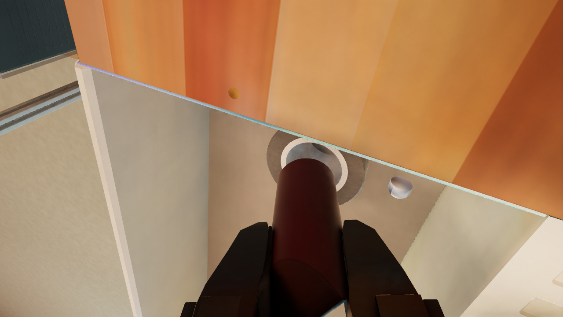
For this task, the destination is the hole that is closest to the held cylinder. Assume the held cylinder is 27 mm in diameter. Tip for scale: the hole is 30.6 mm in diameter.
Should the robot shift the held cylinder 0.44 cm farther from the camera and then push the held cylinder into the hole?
No. Tilt the held cylinder's rear end 14 degrees left and 12 degrees farther from the camera, pivoting on its leading end. Then make that move, and push it straight in.
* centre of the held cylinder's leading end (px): (305,182)
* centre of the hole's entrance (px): (313,167)
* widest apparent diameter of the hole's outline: 58 px
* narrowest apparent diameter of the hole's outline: 46 px
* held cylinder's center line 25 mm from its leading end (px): (306,214)
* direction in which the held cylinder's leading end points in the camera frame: [0.05, -0.46, 0.89]

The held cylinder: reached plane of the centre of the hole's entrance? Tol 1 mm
no
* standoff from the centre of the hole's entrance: 1.85 cm
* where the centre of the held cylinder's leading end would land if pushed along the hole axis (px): (316,162)
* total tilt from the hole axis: 19 degrees
